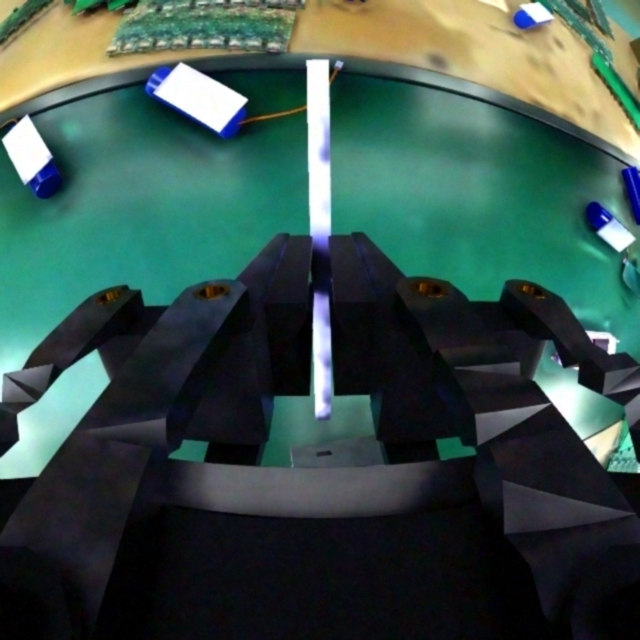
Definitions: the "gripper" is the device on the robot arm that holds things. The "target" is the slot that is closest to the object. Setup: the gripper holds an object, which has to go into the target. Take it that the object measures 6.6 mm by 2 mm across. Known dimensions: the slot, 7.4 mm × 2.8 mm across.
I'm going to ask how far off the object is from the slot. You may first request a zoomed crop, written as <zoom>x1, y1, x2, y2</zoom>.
<zoom>240, 360, 360, 480</zoom>
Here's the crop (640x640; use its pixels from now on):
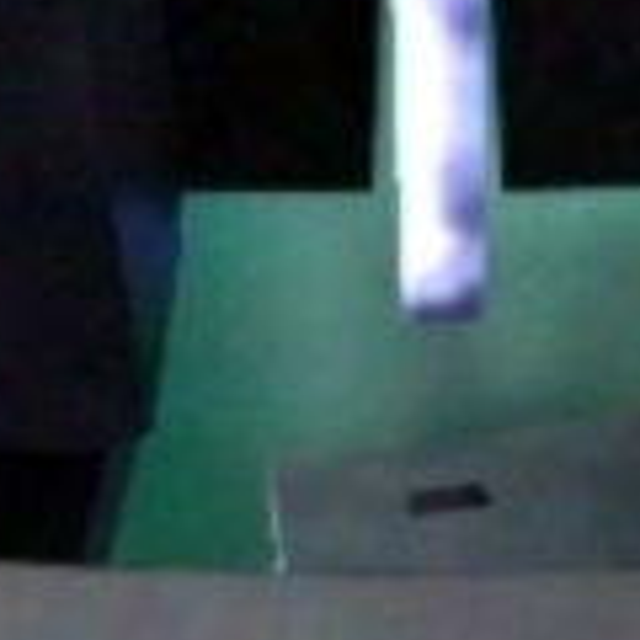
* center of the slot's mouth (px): (448, 499)
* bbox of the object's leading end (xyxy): [404, 305, 482, 323]
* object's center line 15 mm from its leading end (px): (441, 181)
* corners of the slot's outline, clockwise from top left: (406, 493), (484, 482), (490, 504), (411, 516)
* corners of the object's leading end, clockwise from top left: (404, 306), (482, 305), (482, 321), (404, 323)
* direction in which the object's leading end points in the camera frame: [0.01, 0.89, 0.46]
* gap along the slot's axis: 23 mm
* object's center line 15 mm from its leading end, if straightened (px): (443, 182)
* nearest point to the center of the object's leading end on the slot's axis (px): (449, 329)
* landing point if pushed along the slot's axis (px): (443, 484)
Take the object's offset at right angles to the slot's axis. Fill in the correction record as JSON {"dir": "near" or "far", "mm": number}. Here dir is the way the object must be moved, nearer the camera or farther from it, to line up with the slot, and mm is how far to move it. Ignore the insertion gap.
{"dir": "near", "mm": 2}
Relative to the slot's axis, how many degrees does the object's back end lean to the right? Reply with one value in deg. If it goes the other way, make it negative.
-1
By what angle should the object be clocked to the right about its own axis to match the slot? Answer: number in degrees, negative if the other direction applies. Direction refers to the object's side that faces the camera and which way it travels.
10
